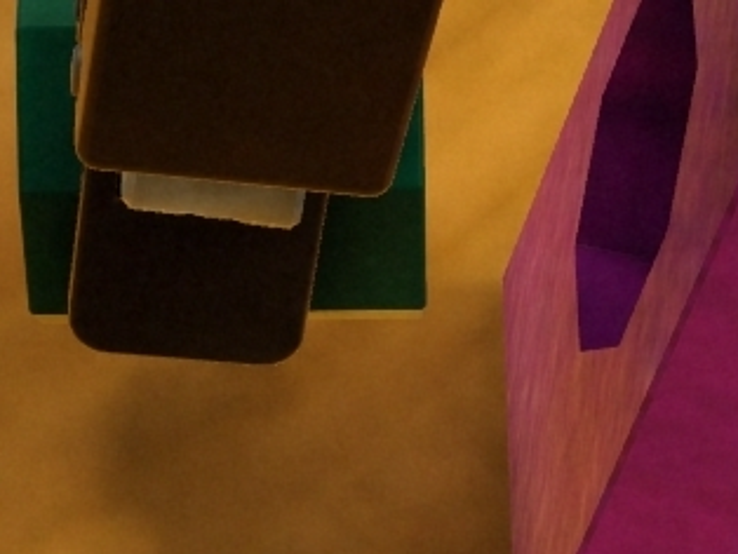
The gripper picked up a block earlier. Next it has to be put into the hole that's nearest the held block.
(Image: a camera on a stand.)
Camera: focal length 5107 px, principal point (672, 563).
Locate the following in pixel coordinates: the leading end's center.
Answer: (423, 120)

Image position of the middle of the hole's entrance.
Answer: (633, 158)

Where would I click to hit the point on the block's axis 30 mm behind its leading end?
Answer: (112, 124)

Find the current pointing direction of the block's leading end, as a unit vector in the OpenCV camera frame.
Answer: [1.00, -0.02, 0.05]

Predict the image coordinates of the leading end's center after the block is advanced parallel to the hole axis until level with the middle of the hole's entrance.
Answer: (632, 165)

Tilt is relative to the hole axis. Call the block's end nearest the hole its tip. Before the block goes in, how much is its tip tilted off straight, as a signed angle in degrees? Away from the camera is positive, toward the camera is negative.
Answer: -10°

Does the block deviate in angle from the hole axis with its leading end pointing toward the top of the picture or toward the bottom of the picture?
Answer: Up
